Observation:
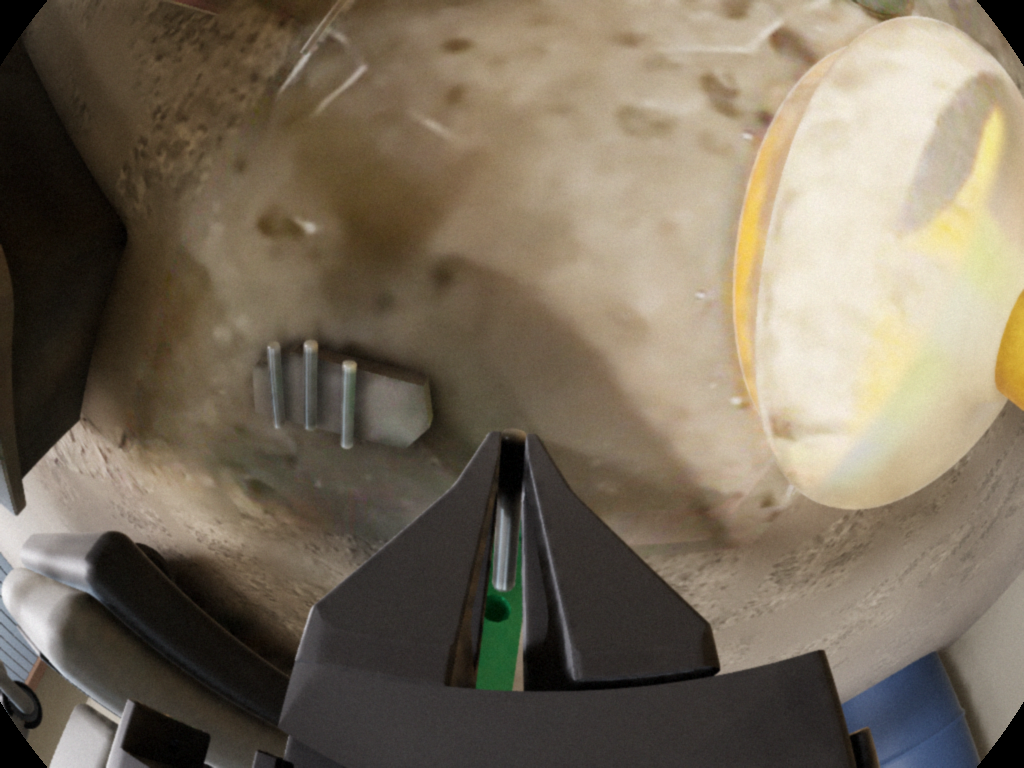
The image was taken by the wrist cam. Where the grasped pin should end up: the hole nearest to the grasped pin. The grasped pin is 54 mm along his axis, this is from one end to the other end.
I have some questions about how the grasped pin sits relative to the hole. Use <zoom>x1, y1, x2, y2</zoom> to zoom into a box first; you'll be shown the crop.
<zoom>420, 510, 570, 660</zoom>
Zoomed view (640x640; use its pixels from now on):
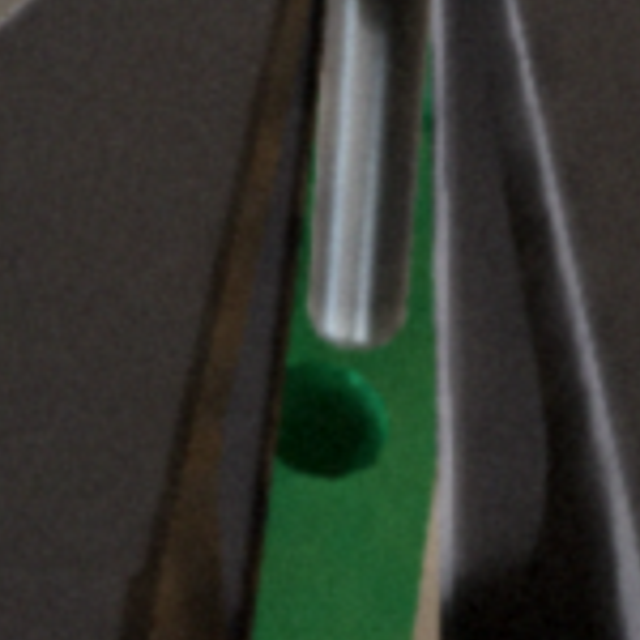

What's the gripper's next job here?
Swing the grasped pin's rear end 15.3° right and 16.4° toward the camera, pivoting on its leading end. Then guide it straight in.
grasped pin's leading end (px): (355, 329)
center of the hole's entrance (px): (322, 418)
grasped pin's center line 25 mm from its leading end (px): (374, 53)
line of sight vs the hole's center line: 30.9°
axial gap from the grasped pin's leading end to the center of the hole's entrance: 15.2 mm
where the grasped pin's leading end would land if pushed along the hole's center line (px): (315, 419)
